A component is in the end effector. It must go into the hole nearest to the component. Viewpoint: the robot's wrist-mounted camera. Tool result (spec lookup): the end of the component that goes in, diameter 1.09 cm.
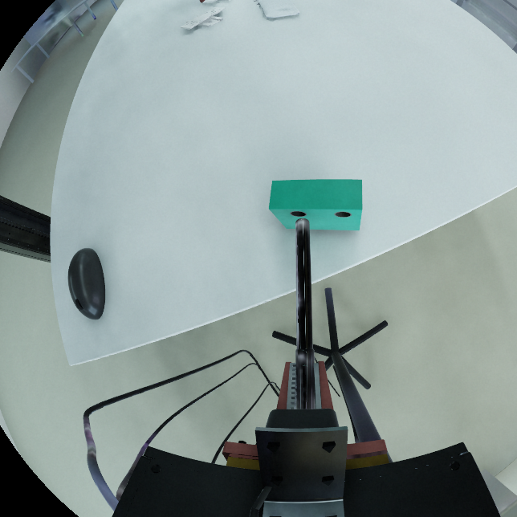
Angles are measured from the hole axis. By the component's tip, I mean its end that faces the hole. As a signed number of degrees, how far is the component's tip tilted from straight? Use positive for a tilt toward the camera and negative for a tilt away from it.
-9°
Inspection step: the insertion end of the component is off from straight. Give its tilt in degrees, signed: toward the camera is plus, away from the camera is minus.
-9°
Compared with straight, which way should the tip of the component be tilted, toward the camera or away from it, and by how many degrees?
Toward the camera, 9°
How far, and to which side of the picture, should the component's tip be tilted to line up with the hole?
5° to the right
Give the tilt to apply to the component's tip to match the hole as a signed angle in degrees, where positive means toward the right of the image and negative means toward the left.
+5°
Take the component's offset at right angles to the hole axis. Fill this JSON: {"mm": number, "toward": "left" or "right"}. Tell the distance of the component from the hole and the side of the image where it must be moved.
{"mm": 3.6, "toward": "left"}
